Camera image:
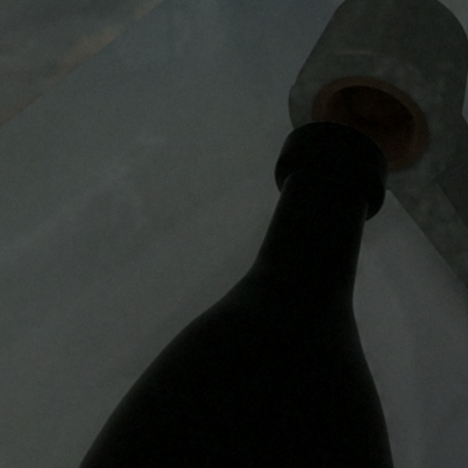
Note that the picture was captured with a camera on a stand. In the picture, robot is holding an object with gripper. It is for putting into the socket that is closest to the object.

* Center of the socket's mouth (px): (368, 125)
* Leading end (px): (336, 156)
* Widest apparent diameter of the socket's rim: 98 px
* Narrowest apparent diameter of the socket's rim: 72 px
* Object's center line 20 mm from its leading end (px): (303, 275)
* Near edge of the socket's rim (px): (382, 90)
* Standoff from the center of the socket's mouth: 15.5 mm
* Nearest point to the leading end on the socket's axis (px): (345, 187)
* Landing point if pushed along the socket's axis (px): (360, 97)

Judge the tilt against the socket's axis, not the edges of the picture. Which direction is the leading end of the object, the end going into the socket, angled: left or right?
left

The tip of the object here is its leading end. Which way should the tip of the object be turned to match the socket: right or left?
Right

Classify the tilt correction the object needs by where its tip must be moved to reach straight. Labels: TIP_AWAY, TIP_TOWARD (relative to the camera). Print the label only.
TIP_AWAY

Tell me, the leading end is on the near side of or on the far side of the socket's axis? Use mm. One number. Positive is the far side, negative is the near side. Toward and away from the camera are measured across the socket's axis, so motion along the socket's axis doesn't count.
-5.7

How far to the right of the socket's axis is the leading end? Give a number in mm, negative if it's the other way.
-3.2
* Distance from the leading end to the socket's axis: 6.5 mm
